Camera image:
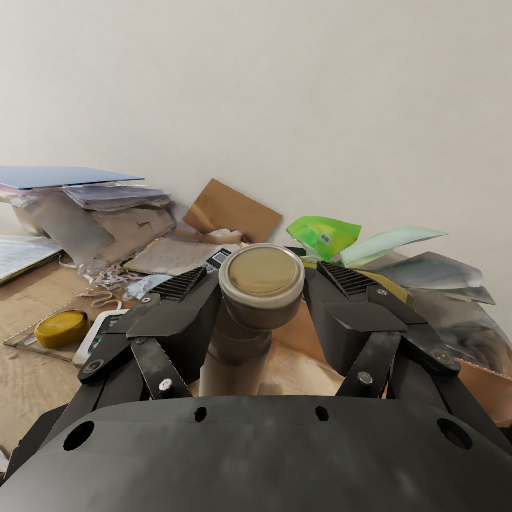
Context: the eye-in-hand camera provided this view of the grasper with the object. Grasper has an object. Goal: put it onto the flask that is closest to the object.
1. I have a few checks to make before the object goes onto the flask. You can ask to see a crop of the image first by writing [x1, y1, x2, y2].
[160, 220, 340, 400]
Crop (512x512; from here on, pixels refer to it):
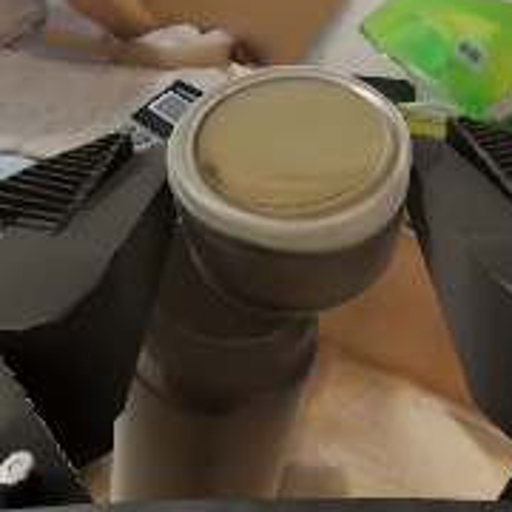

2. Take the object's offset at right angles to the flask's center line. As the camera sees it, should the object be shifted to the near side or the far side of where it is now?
the near side

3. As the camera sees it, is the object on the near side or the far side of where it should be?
the far side

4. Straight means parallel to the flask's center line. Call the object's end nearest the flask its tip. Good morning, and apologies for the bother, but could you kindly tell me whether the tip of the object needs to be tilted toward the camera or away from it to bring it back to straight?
Toward

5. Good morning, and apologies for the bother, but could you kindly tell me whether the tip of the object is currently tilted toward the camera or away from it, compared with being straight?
Away

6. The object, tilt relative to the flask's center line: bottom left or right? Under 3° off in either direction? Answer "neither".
right

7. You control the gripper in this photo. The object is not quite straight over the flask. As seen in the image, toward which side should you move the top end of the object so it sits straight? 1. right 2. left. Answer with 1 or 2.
1
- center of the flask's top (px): (229, 270)
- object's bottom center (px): (293, 219)
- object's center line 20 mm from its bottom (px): (290, 172)
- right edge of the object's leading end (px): (399, 227)
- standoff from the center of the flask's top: 14.7 mm
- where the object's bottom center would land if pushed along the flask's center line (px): (285, 256)
